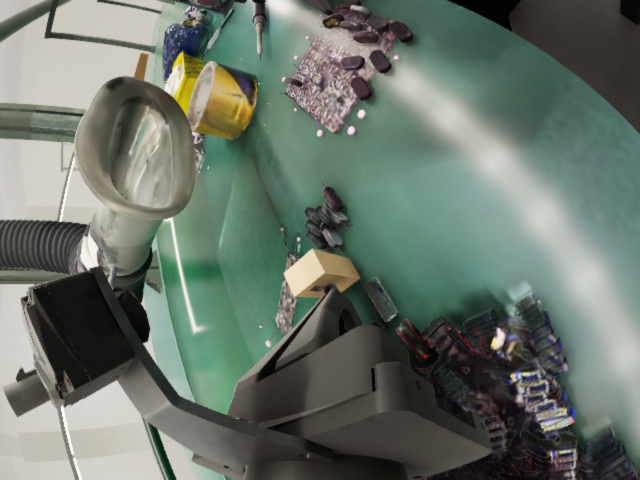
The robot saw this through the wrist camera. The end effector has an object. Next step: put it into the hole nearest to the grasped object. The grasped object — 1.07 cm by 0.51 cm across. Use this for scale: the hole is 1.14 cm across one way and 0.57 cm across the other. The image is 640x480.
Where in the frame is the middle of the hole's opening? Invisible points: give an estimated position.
[318, 288]
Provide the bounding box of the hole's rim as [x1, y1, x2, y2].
[309, 285, 326, 291]
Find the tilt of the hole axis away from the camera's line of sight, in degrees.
70 degrees
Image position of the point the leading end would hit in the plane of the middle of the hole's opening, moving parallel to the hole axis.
[327, 283]
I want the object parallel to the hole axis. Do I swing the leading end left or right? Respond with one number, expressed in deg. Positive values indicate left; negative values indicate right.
0
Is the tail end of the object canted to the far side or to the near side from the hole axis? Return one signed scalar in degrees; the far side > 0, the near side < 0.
3
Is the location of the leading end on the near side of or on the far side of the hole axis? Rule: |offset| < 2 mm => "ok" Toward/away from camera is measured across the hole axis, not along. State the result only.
ok
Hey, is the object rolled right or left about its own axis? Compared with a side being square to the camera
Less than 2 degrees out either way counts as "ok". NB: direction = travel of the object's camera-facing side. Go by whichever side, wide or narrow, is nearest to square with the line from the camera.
Left
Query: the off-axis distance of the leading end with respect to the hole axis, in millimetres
6.4 mm
